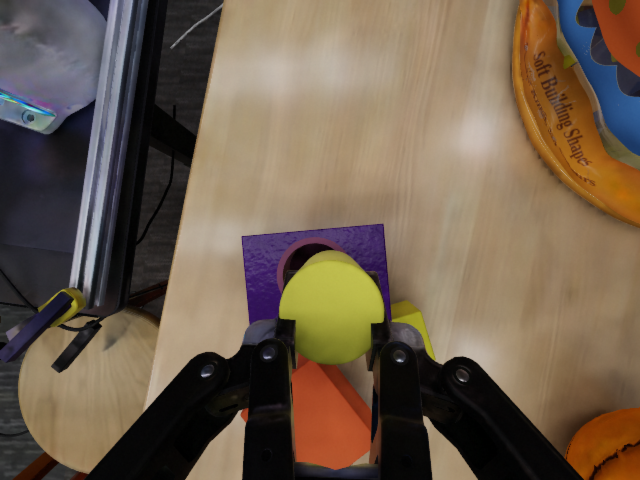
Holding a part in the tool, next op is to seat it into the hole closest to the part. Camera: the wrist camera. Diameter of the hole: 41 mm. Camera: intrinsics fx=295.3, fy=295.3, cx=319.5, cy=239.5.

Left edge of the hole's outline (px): x=282, y=275
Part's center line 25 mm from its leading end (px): x=331, y=288
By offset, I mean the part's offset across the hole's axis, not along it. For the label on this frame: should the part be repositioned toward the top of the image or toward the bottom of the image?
Top
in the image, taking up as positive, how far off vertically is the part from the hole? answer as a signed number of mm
-3.7 mm
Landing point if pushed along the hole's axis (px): x=331, y=281
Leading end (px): x=331, y=281
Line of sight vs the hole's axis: 8°
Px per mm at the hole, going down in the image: 1.6
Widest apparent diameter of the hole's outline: 65 px
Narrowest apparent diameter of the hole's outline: 64 px
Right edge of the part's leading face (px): x=362, y=281
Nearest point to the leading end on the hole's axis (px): x=315, y=275
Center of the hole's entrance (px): x=315, y=275
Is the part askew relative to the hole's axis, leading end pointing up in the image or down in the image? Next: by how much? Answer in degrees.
0°
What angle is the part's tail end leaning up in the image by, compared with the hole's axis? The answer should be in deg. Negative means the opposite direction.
0
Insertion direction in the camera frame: [0.02, -0.02, 1.00]
